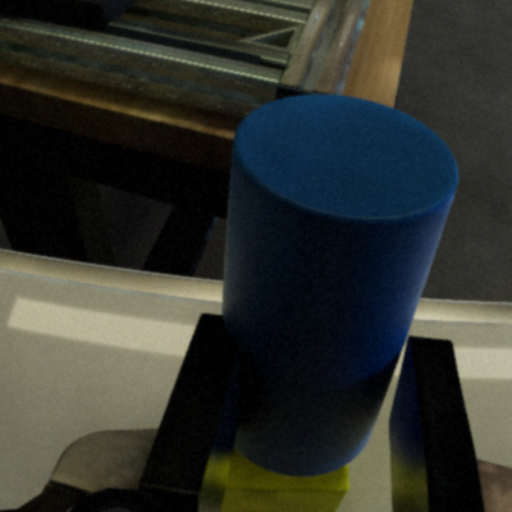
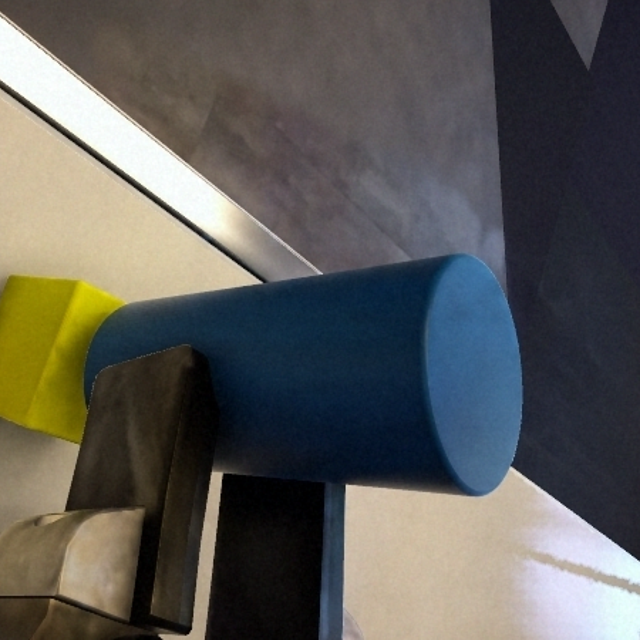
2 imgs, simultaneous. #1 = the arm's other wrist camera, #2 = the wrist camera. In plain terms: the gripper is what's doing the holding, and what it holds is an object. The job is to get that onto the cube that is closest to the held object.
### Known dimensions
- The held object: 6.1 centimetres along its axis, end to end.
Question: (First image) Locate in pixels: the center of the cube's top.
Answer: (277, 424)

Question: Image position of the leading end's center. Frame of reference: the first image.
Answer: (296, 410)

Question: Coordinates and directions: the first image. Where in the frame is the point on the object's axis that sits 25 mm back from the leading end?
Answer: (314, 329)

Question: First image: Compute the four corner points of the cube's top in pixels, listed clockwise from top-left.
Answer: (210, 359), (343, 365), (351, 491), (201, 487)

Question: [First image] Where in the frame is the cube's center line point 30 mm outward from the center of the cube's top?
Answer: (288, 356)

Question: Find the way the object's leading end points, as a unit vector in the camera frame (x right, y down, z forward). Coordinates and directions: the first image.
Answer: [-0.15, 0.85, 0.51]

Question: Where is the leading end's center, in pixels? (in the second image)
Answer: (145, 381)

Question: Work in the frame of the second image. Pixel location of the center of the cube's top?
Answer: (111, 375)

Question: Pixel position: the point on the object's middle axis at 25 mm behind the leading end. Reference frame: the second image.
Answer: (252, 380)

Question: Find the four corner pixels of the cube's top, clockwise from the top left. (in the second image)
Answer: (80, 277), (186, 331), (141, 466), (23, 427)

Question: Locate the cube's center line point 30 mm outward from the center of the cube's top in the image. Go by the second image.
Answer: (224, 403)

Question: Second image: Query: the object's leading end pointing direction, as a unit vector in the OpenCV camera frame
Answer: [-0.69, 0.09, 0.71]

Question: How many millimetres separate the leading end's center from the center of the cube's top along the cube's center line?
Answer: 6 mm

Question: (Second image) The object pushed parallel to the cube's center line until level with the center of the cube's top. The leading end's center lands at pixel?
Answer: (126, 377)

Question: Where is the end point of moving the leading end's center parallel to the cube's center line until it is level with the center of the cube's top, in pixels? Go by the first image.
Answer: (294, 421)

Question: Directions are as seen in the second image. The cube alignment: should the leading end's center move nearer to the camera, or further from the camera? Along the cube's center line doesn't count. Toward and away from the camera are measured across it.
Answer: Nearer

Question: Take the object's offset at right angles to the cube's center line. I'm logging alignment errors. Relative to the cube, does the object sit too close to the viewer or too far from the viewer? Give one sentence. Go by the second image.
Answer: It sits too far from the viewer.

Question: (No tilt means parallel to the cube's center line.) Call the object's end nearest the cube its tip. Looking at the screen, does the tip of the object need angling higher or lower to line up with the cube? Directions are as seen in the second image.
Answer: Higher

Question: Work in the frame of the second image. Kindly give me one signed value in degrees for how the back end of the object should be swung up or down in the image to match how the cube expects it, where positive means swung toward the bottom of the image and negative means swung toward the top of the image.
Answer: +10°

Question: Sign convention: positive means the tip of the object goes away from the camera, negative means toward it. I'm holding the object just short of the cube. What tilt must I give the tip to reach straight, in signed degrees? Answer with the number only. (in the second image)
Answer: 3

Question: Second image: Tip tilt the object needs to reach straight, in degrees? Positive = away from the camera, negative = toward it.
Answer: +3°
